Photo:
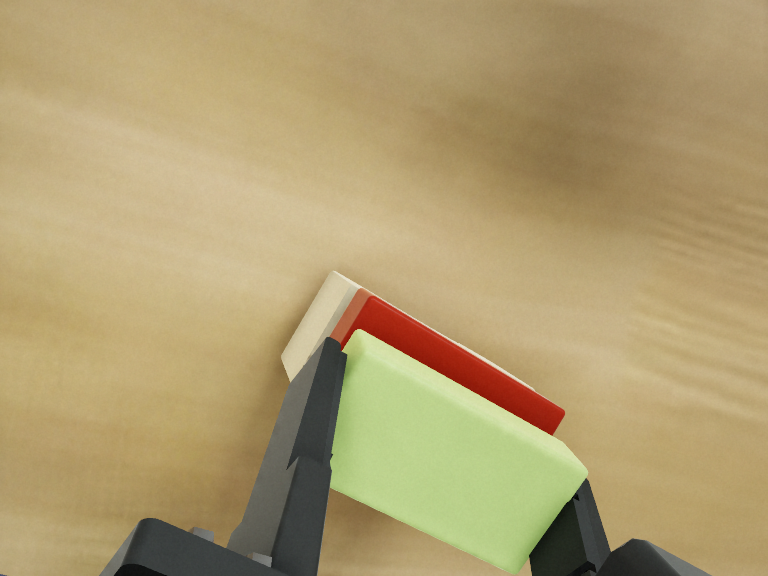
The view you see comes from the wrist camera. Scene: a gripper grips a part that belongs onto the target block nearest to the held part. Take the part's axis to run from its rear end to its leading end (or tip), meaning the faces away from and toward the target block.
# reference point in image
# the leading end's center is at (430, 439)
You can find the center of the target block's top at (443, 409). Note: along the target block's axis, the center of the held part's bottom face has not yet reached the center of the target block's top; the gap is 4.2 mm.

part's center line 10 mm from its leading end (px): (441, 460)
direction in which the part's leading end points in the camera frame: [-0.17, -0.25, 0.95]
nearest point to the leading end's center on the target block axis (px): (448, 415)
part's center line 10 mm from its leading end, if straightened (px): (444, 455)
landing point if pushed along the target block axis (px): (425, 432)

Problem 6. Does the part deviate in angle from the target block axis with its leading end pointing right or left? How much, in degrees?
right, 4°

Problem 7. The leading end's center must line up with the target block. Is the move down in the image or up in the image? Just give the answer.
up

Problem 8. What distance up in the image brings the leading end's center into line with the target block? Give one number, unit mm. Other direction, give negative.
5.4

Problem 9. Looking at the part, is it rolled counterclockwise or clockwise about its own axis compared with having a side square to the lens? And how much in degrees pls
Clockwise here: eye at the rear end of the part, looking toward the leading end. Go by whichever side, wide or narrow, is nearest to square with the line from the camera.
counterclockwise, 32°

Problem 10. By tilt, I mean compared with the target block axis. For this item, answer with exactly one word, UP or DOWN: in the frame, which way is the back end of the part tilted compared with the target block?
DOWN

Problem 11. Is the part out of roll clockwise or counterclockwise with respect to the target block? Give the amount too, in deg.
counterclockwise, 1°

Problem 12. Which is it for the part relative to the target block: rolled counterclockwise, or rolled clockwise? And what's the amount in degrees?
counterclockwise, 1°
